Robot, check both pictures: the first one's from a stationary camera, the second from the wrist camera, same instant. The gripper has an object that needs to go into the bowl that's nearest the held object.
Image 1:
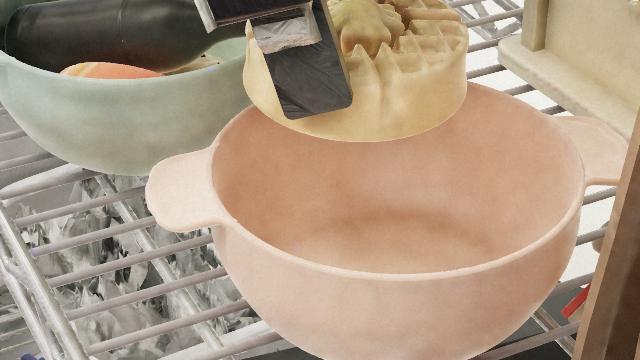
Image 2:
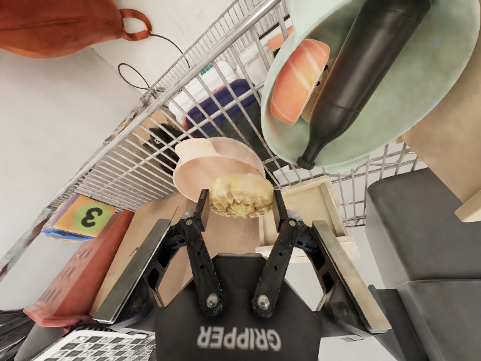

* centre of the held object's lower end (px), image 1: (354, 86)
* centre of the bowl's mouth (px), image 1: (394, 163)
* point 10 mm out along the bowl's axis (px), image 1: (395, 136)
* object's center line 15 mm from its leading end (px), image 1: (356, 45)
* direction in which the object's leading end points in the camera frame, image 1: [-0.03, 0.83, 0.55]
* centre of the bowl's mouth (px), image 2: (220, 188)
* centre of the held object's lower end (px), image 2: (241, 190)
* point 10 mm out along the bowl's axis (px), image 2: (219, 194)
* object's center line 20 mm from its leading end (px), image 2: (240, 205)
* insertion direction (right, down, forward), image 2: [0.03, -0.81, 0.59]
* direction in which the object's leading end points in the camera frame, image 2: [0.03, -0.83, 0.56]
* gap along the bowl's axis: 11.5 mm
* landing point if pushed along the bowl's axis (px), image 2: (241, 182)
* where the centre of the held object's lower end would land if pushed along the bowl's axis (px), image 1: (354, 116)
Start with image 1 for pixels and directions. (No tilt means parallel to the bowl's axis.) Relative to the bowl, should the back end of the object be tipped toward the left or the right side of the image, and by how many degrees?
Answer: Toward the left side, 2 degrees
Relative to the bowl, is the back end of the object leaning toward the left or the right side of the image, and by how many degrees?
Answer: Toward the right side, 2 degrees
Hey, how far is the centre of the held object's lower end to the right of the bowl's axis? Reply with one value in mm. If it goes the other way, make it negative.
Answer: -13.2
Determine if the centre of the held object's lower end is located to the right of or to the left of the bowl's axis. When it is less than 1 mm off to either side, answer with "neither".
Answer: left
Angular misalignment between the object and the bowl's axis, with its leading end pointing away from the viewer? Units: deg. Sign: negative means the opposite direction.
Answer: 0
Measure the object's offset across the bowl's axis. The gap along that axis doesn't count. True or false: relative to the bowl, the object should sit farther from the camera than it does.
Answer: False
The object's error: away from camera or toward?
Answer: Away from the camera.
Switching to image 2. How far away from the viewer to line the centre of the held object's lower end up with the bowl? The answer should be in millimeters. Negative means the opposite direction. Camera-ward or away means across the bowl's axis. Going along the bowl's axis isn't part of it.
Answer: 17.6
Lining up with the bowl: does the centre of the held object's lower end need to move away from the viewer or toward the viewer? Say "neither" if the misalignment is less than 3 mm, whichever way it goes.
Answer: away
